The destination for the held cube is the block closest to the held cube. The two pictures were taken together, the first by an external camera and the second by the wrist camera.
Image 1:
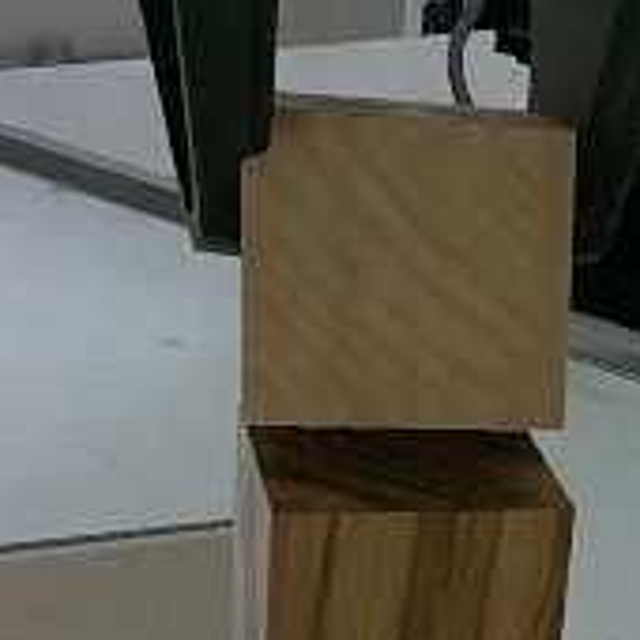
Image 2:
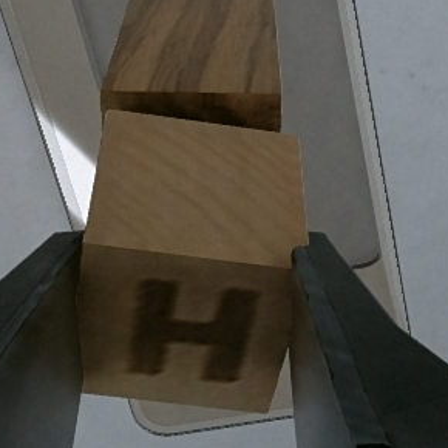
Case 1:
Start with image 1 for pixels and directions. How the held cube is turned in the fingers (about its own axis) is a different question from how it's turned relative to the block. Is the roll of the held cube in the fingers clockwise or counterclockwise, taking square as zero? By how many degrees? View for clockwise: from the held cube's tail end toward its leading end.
9° clockwise

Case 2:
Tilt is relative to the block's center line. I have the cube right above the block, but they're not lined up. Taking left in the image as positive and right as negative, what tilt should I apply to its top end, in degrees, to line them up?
-3°

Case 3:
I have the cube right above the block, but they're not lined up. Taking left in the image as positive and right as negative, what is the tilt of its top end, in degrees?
3°

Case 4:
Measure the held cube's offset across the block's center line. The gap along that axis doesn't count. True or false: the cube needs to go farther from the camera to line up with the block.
False

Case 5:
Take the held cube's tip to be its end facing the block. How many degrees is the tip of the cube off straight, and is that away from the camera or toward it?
10°, toward the camera

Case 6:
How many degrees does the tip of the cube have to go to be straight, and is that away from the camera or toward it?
10°, away from the camera

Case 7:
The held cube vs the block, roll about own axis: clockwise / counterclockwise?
clockwise
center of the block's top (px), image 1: [403, 452]
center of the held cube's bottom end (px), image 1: [404, 398]
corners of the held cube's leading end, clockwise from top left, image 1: [257, 367], [538, 375], [565, 432], [241, 426]
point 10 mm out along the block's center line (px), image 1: [409, 362]
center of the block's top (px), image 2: [191, 172]
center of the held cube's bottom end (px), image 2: [189, 194]
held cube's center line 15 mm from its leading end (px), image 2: [186, 260]
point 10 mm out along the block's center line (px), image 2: [188, 203]
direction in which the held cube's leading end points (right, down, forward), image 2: [0.01, -0.58, 0.82]
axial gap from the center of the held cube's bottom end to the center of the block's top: 5.7 mm
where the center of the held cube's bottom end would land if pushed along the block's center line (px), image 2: [191, 176]
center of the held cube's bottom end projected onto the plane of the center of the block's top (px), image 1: [401, 449]

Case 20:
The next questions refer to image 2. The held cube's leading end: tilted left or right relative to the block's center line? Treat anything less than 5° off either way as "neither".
neither

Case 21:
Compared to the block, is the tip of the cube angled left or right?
Left.
